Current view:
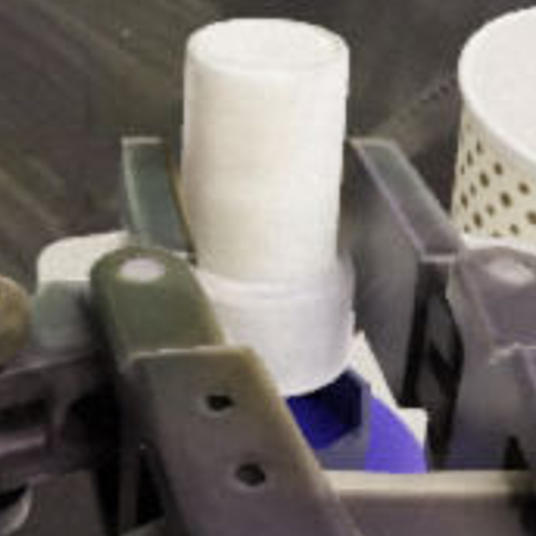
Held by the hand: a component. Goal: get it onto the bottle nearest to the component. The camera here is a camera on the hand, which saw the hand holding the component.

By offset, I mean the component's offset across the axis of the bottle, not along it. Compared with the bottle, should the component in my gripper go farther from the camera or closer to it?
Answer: It should go farther from the camera.
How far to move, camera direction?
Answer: 4.6 mm away from the camera.
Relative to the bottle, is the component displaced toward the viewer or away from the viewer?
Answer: Toward the viewer
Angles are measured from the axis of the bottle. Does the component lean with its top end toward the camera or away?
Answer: away
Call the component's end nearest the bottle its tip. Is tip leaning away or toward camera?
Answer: toward
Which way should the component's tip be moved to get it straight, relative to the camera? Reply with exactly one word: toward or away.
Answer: away
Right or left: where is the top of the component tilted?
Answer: left
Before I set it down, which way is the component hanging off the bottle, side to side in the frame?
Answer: Left
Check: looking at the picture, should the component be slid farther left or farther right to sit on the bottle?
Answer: Farther right
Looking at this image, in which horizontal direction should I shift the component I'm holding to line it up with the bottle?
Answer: To the right.
